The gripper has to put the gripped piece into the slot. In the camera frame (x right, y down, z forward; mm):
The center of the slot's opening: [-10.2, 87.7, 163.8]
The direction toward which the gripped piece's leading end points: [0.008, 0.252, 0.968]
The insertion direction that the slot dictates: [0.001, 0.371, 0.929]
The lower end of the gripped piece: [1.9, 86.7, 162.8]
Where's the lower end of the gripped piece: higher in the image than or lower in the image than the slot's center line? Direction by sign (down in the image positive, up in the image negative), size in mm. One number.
-0.6

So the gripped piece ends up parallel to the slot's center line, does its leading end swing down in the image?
Yes

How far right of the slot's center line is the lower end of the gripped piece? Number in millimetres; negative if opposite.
12.2

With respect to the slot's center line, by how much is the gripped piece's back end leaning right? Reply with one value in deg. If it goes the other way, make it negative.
0
